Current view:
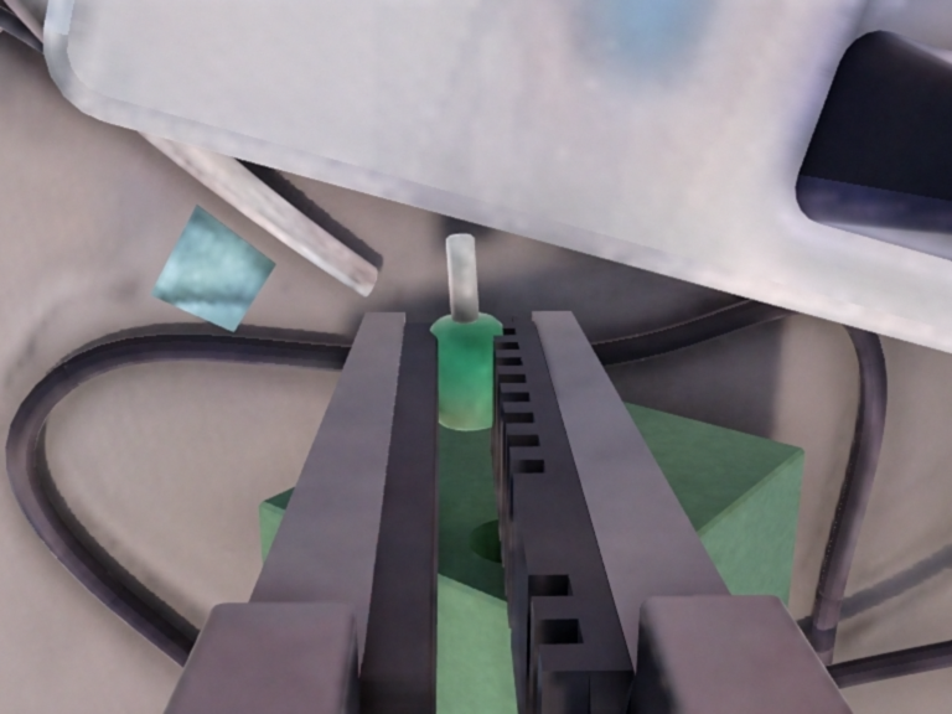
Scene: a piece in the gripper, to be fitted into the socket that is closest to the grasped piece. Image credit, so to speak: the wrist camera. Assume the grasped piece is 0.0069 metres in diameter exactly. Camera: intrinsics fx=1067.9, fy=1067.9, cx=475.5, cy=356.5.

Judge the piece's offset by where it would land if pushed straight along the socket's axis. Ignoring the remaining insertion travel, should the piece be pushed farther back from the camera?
No.
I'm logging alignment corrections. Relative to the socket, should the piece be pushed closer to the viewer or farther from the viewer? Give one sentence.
It should be pushed closer to the viewer.
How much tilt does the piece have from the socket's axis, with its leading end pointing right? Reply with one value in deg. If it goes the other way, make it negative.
+3.7
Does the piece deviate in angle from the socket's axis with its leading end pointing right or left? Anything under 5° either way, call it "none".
none
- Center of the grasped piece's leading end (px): (471, 418)
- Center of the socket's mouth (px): (516, 540)
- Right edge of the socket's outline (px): (566, 541)
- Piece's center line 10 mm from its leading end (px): (464, 311)
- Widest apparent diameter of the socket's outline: 97 px
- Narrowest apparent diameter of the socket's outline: 47 px
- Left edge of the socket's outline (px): (467, 539)
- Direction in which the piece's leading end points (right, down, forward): [0.06, 0.95, 0.32]
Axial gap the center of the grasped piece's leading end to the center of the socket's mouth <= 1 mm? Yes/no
No
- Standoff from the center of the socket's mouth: 9.9 mm
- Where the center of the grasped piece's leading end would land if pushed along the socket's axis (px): (471, 518)
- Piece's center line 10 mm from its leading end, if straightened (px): (472, 310)
